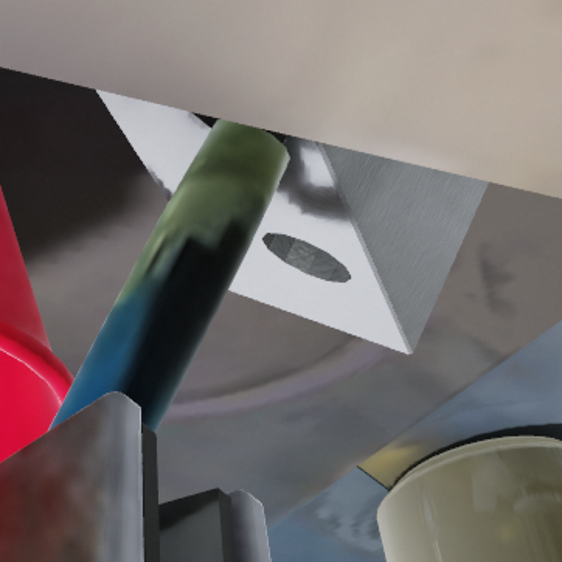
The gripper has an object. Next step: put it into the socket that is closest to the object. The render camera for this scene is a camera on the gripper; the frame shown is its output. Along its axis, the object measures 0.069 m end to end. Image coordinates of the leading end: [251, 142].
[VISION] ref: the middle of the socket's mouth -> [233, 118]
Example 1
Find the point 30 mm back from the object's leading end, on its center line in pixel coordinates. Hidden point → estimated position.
[133, 370]
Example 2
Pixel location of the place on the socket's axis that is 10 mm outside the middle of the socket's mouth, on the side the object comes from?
[195, 191]
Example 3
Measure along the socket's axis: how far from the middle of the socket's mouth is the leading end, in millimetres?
1.5 mm
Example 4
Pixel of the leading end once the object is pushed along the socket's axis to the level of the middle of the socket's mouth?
[256, 131]
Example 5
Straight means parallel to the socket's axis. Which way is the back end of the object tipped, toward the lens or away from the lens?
Toward the lens
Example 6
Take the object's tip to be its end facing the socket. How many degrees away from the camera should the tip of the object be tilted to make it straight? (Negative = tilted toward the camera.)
-3.6°
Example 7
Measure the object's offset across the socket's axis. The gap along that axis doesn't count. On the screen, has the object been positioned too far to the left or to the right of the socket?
It has been positioned too far to the right.
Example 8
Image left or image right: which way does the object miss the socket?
Image right
